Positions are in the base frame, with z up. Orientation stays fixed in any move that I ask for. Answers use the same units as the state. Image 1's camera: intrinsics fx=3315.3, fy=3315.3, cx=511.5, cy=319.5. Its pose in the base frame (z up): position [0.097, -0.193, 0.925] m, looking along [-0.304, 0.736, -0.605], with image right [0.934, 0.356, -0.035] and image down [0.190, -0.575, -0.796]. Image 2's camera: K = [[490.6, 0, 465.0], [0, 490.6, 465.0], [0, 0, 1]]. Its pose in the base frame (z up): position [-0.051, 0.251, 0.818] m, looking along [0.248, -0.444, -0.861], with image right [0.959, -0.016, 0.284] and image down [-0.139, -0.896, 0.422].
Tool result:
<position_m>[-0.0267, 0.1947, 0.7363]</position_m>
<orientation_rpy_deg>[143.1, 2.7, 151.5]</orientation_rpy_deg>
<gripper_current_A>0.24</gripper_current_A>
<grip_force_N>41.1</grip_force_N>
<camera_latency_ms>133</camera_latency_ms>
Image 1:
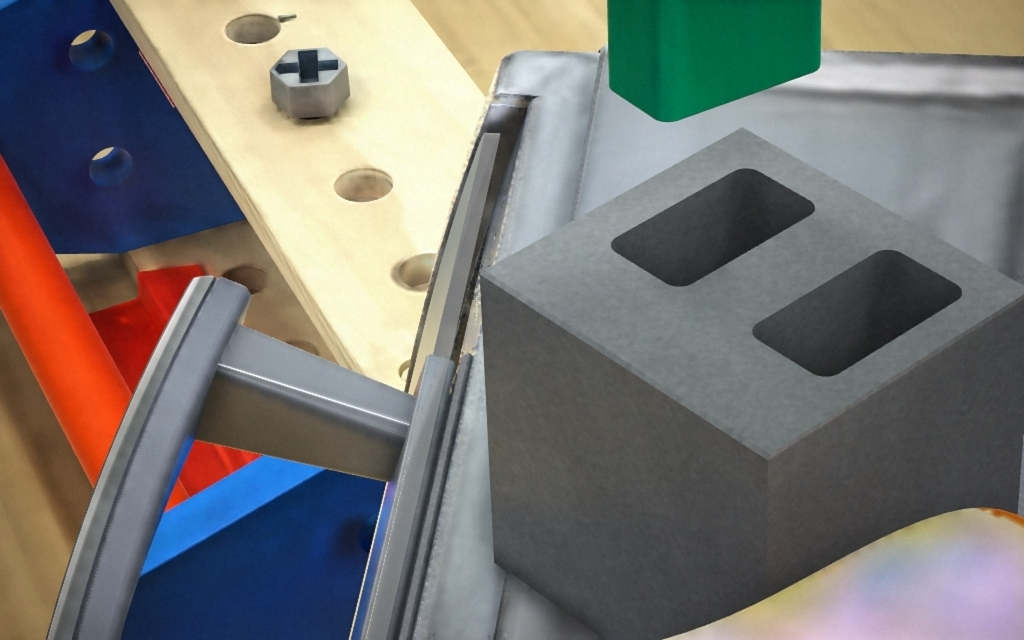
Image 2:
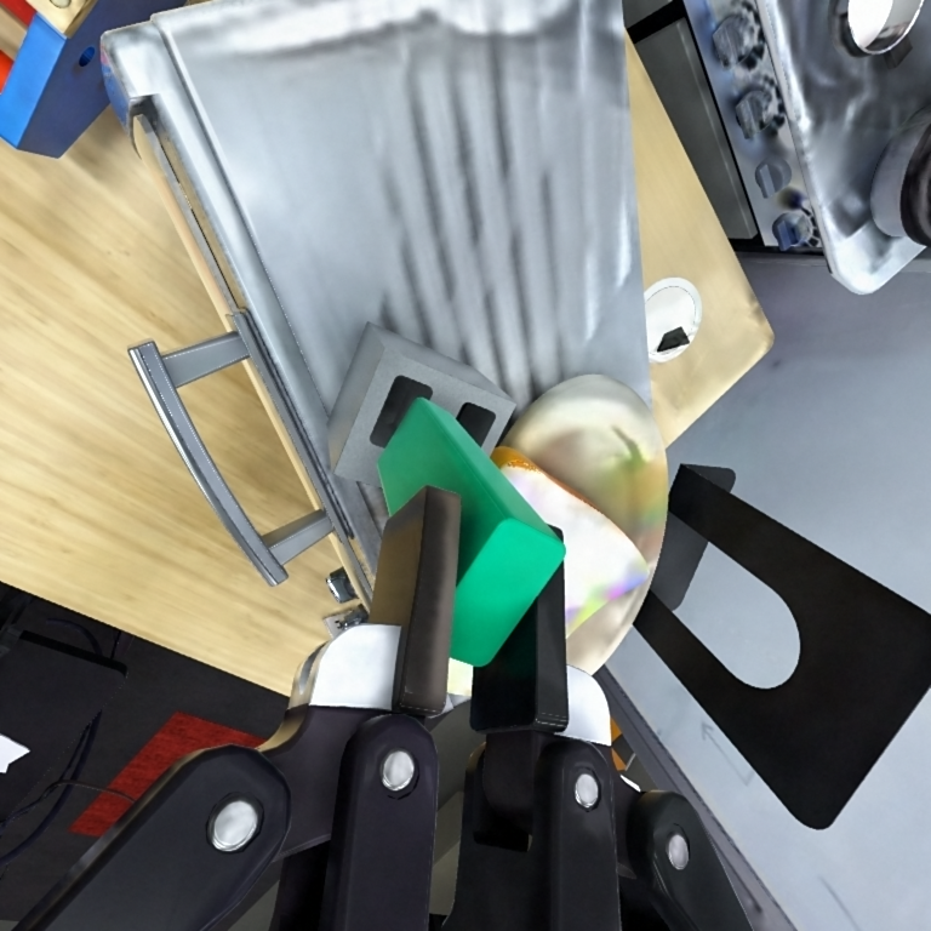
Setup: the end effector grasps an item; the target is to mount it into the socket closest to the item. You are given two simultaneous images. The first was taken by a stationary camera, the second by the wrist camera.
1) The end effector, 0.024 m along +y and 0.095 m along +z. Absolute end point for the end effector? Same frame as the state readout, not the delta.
[-0.0267, 0.2187, 0.8313]
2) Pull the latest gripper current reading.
0.24 A
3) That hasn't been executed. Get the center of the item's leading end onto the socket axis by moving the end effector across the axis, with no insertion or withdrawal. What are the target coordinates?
[-0.0269, 0.1947, 0.7363]
